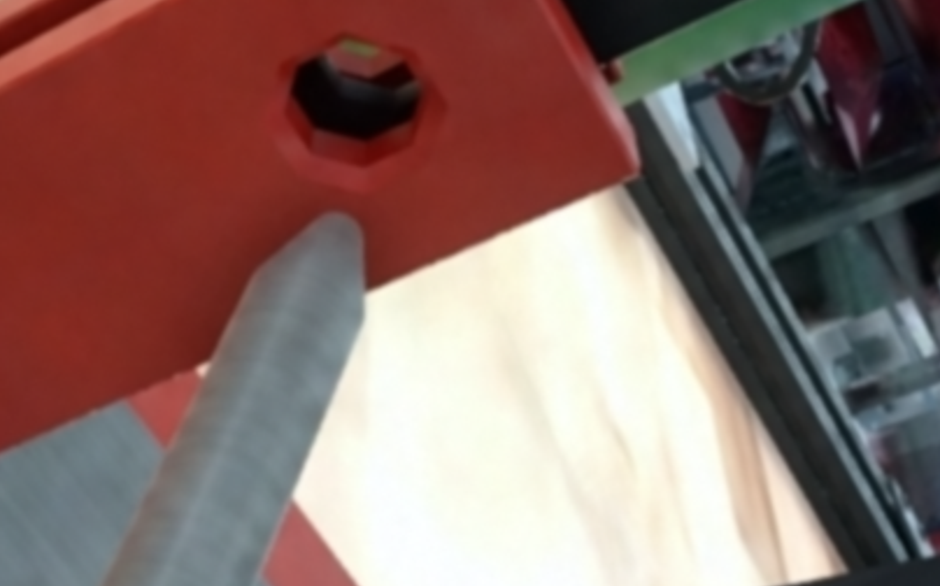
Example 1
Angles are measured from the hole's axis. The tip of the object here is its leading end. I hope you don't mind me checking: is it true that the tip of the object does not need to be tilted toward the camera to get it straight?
Yes
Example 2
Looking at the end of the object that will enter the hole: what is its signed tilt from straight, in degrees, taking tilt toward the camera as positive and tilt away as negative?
8°
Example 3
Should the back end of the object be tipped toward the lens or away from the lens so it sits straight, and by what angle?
Toward the lens, 8°
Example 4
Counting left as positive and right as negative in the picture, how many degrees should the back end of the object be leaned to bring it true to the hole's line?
-13°
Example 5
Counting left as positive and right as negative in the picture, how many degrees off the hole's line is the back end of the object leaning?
13°
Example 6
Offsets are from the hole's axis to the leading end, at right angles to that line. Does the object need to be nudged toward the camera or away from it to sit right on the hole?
Toward it
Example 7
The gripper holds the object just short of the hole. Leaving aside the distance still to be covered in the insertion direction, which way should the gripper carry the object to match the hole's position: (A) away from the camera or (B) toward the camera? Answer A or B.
B
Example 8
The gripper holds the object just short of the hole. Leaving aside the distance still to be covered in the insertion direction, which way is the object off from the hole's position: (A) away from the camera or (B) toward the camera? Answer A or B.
A
